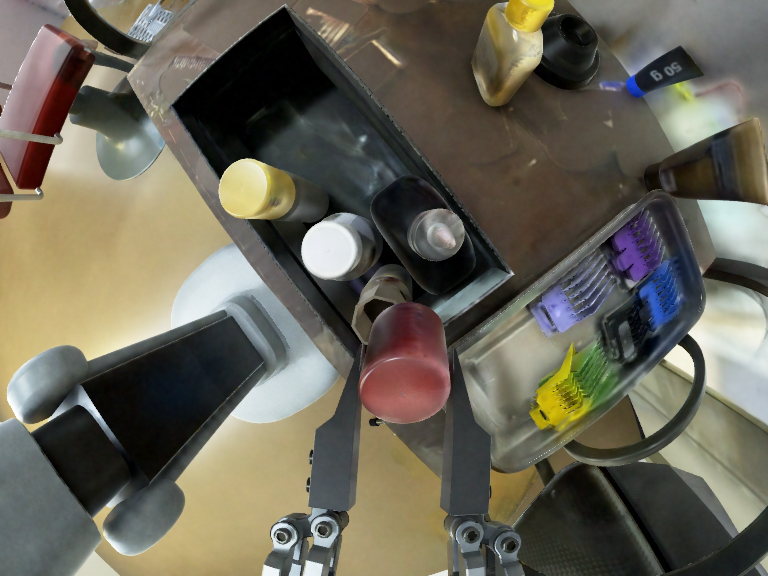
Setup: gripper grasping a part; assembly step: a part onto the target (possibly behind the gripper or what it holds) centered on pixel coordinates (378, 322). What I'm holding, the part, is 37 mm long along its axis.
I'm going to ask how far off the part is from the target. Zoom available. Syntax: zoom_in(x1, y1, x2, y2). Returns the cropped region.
zoom_in(310, 240, 500, 430)
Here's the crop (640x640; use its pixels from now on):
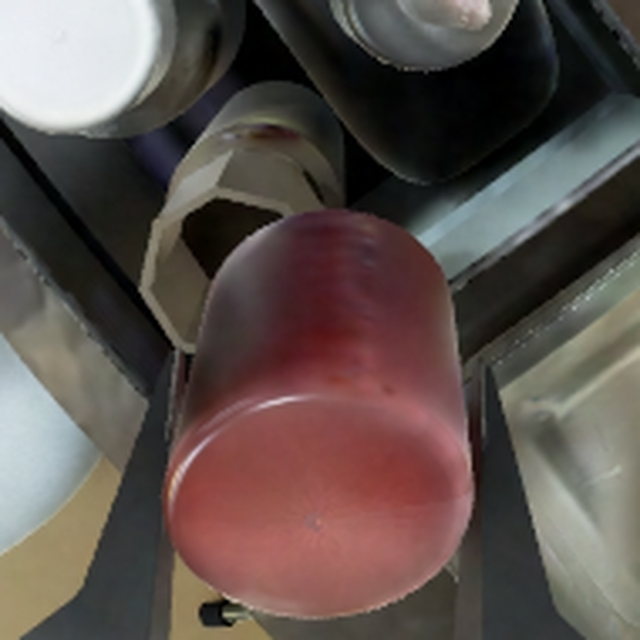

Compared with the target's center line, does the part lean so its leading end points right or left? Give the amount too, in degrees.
left, 3°

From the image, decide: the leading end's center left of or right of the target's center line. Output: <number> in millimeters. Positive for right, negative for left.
14

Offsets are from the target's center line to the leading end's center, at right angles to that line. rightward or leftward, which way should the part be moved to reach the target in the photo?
leftward

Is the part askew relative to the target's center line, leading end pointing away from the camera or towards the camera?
towards

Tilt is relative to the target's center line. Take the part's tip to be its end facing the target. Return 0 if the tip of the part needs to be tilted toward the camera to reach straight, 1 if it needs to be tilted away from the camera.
1
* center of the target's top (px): (231, 277)
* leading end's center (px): (328, 320)
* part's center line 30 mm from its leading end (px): (327, 474)
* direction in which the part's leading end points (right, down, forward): [0.06, -0.41, 0.91]
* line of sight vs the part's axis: 32°
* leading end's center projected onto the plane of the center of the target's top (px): (329, 281)
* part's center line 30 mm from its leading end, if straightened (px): (326, 413)
